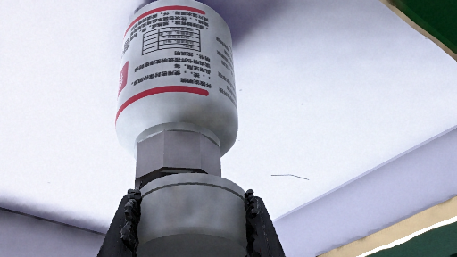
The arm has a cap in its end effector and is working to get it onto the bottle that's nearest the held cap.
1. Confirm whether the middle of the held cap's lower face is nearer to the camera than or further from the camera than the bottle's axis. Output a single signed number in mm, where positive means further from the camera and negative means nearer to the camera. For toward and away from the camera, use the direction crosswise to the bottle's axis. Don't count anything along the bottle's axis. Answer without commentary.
0

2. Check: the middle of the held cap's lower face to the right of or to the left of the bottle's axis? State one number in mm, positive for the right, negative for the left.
+4

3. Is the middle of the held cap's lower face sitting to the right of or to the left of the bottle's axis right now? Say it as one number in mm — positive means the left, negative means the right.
-4

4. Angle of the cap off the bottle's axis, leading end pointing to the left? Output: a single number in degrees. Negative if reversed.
-2

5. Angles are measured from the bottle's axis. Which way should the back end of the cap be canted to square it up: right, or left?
It should be canted right.

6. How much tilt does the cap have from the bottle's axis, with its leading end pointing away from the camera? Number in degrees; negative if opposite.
0
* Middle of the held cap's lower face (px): (192, 201)
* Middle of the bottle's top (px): (177, 189)
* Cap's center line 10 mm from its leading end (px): (191, 236)
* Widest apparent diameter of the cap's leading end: 113 px
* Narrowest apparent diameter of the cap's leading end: 53 px
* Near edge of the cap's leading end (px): (193, 171)
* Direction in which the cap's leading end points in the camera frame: [-0.02, -0.81, 0.59]
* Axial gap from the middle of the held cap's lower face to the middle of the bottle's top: 3 mm
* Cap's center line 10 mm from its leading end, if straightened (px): (193, 236)
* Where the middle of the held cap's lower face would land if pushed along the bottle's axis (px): (192, 189)
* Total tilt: 2 degrees
